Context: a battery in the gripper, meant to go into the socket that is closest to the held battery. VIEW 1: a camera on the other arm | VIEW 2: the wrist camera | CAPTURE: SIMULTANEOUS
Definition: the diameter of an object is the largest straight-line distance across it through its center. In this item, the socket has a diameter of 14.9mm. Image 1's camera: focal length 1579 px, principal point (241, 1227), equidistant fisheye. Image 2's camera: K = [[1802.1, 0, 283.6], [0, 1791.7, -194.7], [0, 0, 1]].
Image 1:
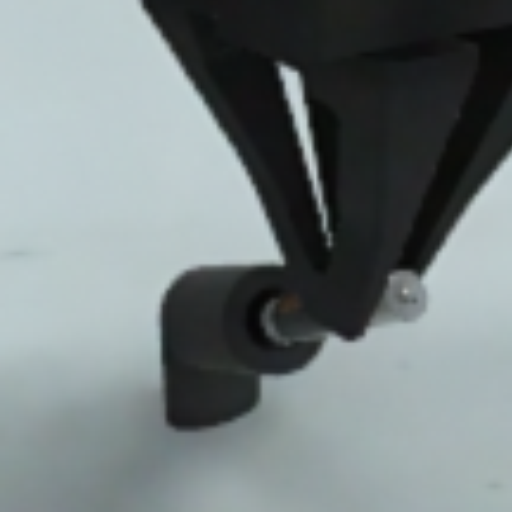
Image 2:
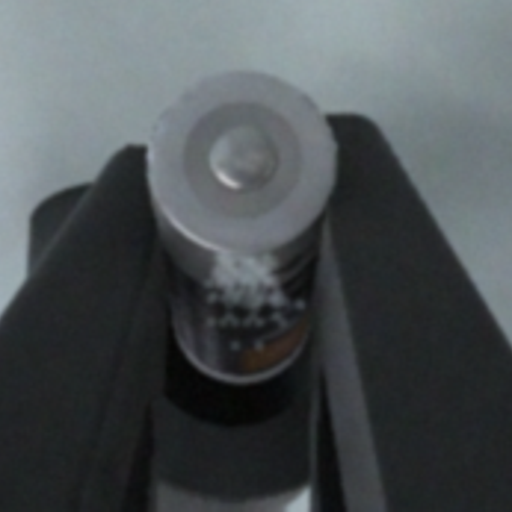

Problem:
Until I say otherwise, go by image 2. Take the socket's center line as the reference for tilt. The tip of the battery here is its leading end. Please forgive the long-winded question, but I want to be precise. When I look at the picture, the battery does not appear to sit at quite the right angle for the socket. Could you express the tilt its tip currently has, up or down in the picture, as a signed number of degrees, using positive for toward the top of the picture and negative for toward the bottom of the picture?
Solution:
+5°

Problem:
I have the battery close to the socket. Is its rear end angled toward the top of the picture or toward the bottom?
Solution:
Bottom

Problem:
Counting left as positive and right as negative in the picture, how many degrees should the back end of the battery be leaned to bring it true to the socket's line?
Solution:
-11°
